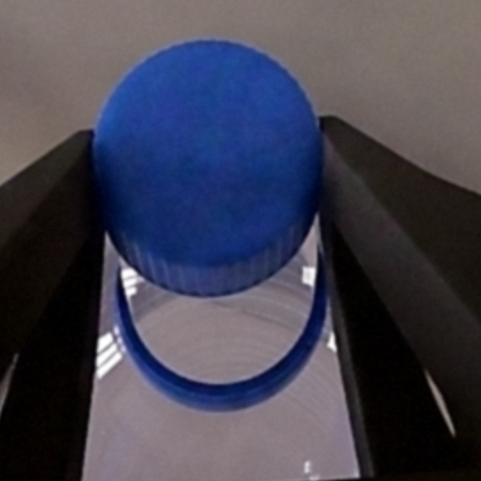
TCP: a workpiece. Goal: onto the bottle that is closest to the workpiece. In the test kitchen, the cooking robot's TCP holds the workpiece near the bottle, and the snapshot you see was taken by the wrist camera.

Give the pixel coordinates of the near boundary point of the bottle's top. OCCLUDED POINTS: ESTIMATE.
(226, 356)
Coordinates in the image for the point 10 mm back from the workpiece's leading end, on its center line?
(207, 149)
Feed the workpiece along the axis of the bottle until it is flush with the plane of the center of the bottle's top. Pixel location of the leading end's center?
(210, 191)
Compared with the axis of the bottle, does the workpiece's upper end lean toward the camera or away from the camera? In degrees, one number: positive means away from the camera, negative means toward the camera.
-7
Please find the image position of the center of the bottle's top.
(219, 247)
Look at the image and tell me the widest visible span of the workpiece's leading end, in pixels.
228 px
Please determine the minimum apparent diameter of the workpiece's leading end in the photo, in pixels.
220 px
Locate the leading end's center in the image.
(209, 177)
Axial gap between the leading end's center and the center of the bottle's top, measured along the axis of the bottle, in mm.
4 mm
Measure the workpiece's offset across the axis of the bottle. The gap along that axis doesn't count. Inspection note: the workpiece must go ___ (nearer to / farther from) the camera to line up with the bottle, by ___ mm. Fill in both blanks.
Nearer to, 8 mm
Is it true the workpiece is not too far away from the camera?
No
